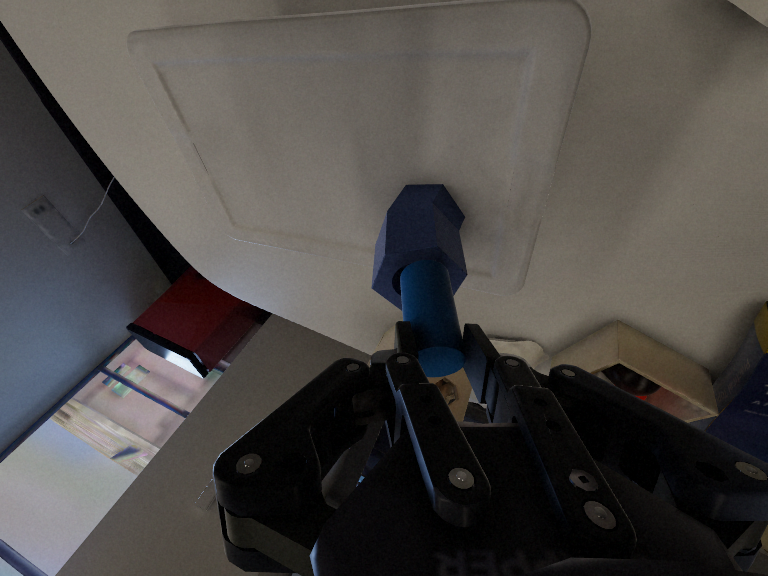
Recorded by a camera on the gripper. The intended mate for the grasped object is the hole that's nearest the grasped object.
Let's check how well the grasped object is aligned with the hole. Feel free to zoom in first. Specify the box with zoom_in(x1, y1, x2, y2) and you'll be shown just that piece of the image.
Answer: zoom_in(320, 210, 560, 450)
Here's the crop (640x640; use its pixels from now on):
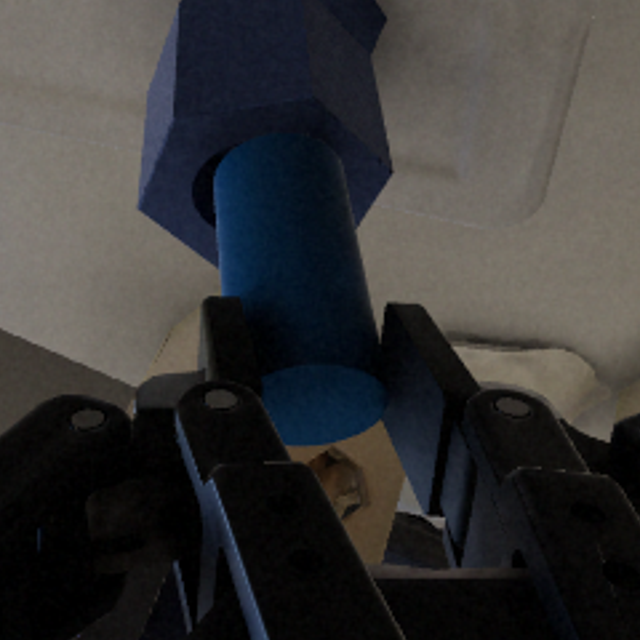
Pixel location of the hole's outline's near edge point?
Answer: (258, 140)
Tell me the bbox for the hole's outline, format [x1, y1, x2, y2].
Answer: [191, 140, 332, 240]
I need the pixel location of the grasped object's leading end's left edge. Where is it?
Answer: (213, 185)
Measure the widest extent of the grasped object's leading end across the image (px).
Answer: 130 px
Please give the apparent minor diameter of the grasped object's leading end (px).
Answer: 90 px
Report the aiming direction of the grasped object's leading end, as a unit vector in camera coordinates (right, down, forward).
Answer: [-0.02, -0.73, 0.68]
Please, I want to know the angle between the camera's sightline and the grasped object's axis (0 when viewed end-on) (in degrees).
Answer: 46°
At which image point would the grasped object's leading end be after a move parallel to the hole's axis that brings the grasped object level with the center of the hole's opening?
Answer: (276, 153)
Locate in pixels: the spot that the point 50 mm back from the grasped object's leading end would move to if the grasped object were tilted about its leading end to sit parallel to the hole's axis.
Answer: (290, 362)
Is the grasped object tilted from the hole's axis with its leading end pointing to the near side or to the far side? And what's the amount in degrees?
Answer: Near side, 2°
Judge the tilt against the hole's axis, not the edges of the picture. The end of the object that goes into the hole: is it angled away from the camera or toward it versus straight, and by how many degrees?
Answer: Toward the camera, 2°
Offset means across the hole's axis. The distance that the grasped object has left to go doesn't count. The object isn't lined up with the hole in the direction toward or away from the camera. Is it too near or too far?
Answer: Too near
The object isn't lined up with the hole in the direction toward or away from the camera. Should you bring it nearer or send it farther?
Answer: Farther
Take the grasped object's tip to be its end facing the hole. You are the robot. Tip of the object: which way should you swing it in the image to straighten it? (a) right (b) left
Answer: a
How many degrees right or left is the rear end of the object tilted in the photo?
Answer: 3° right.
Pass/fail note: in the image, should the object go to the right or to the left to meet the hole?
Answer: To the left
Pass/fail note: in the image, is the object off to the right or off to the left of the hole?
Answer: Off to the right
